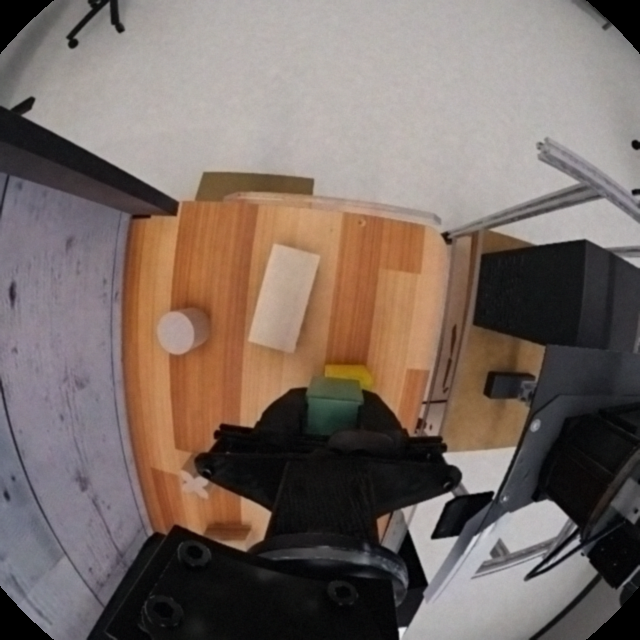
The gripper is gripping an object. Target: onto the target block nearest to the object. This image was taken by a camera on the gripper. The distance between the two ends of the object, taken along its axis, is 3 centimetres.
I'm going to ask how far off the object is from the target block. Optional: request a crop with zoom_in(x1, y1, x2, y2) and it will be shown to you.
zoom_in(260, 320, 400, 460)
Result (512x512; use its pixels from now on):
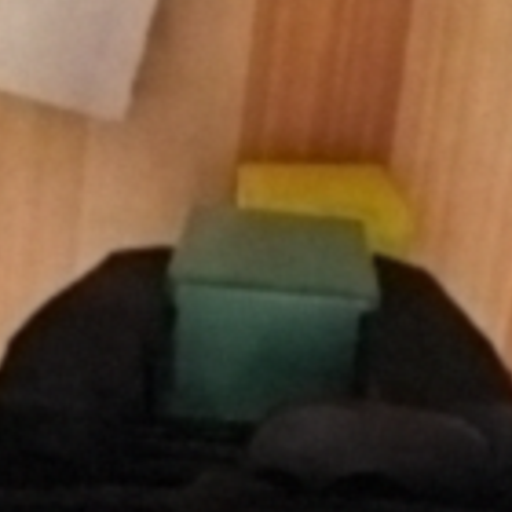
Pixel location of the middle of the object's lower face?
[268, 289]
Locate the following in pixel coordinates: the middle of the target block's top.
[325, 290]
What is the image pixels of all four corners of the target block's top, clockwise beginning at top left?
[243, 211], [414, 212], [401, 363], [237, 364]
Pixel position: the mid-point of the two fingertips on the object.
[265, 314]
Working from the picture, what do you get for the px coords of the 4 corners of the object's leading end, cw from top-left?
[187, 198], [367, 216], [344, 374], [173, 357]
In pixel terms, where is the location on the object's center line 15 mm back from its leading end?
[265, 331]
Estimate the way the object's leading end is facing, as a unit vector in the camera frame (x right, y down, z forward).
[0.07, -0.14, 0.99]
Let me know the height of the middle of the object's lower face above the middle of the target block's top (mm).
10 mm
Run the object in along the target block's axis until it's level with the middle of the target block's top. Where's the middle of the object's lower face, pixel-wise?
[264, 266]
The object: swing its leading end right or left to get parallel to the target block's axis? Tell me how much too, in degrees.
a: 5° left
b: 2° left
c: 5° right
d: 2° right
a
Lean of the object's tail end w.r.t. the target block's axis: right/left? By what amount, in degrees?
left, 5°
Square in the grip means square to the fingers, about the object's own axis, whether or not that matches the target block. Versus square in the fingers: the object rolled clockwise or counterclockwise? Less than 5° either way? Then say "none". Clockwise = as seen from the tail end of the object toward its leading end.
none
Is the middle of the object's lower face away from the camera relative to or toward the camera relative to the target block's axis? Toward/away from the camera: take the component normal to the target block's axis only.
toward
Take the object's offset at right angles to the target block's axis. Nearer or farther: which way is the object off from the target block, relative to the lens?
Nearer
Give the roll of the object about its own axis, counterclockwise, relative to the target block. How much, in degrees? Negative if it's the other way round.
-4
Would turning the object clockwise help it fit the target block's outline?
No.
